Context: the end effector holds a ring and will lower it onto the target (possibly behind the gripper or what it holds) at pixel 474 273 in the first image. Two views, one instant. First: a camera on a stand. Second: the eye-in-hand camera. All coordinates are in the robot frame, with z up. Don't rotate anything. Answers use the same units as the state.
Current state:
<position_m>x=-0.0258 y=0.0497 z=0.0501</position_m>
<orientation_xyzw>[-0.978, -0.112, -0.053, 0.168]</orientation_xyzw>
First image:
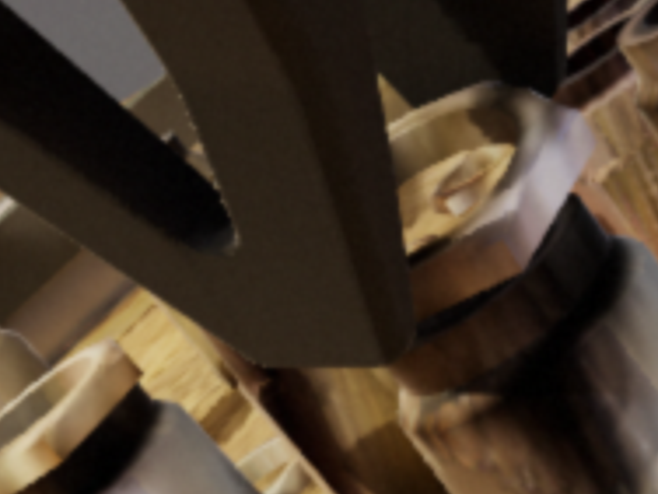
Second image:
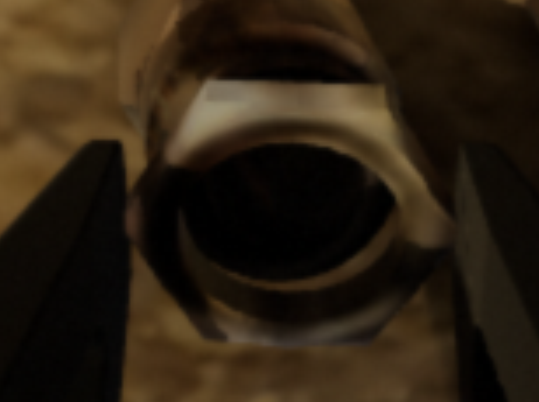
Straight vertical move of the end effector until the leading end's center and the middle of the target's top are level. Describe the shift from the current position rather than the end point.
x=0.0000 y=0.0000 z=-0.0053

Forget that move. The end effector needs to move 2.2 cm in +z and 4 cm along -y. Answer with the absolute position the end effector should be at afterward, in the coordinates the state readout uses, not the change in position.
x=-0.0258 y=0.0097 z=0.0721
